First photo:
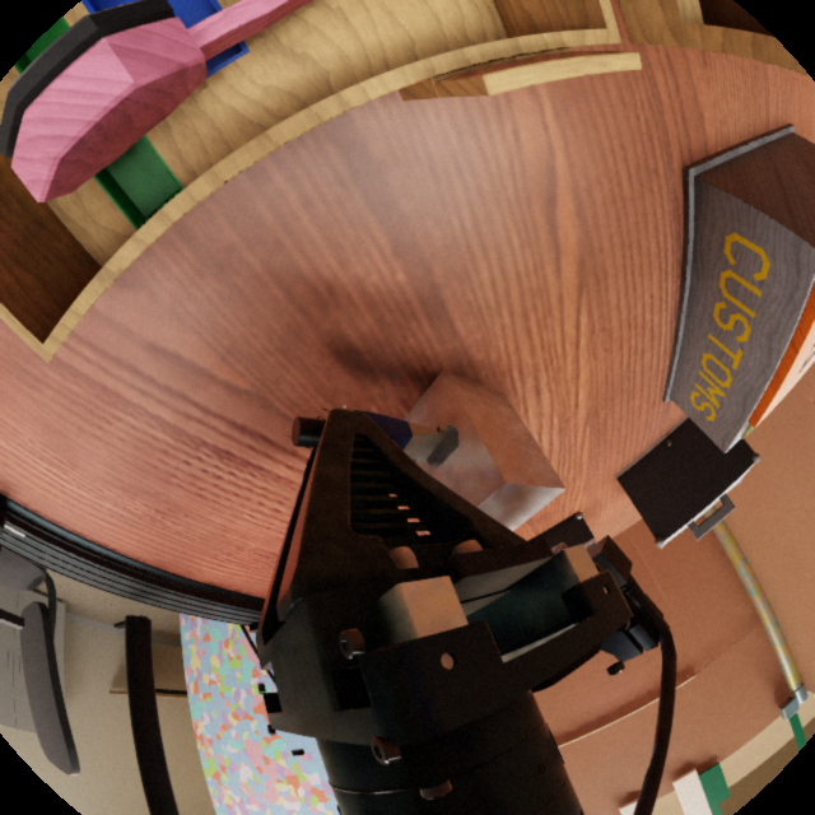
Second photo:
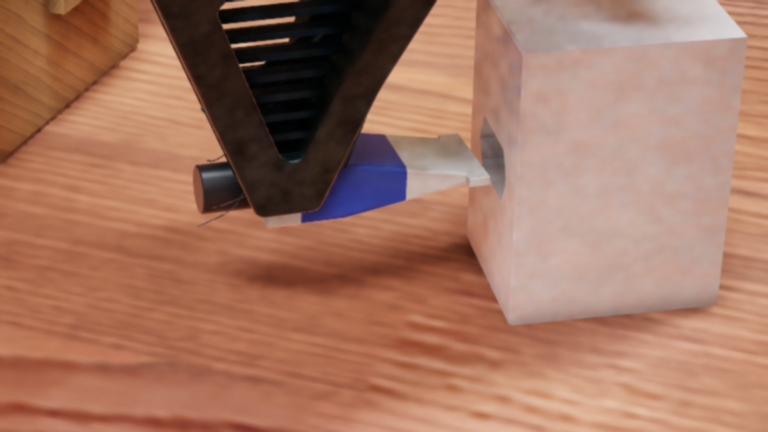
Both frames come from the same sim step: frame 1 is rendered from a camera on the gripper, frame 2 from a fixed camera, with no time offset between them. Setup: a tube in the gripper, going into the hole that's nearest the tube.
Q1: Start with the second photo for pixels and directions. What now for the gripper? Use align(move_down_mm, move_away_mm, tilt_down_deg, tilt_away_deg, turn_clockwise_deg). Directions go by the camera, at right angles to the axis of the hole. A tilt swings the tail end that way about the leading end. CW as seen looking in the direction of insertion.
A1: align(0.2, -0.4, -2, 6, 0)
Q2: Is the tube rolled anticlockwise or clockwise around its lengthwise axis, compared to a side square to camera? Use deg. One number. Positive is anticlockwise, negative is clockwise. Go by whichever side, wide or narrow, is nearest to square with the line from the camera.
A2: -29
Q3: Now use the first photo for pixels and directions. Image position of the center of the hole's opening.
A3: (442, 447)
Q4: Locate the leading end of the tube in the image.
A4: (435, 445)
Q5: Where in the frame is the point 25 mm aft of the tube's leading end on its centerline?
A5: (387, 440)
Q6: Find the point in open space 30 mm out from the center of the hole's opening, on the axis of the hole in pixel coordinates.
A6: (388, 436)
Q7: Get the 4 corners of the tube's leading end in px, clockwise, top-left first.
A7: (447, 426), (449, 430), (424, 462), (422, 458)
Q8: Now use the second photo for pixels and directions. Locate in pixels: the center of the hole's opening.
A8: (492, 157)
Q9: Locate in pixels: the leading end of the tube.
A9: (474, 158)
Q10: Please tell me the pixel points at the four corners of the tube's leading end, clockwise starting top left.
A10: (458, 132), (490, 176), (490, 185), (457, 141)
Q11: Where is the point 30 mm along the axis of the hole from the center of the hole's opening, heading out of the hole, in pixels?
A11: (363, 168)
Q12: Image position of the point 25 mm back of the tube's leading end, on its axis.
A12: (368, 170)
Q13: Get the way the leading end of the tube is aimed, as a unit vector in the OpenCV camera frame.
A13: [0.95, -0.11, 0.28]
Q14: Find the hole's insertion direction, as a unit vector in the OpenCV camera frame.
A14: [0.98, -0.09, 0.18]
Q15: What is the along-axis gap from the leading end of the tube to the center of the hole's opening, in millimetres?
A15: 4.3
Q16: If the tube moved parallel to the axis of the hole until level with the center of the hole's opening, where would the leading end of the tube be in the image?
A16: (492, 157)
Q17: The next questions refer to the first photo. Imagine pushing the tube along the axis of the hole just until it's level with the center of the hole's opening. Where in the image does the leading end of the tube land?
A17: (442, 446)
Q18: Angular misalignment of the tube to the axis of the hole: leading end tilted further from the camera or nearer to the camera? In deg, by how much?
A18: 3° nearer
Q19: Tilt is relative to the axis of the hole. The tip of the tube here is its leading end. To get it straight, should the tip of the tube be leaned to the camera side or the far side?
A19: Lean it 3° to the far side.
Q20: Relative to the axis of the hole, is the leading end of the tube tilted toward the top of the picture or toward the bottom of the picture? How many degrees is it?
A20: 5° up
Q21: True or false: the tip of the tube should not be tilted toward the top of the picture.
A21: True
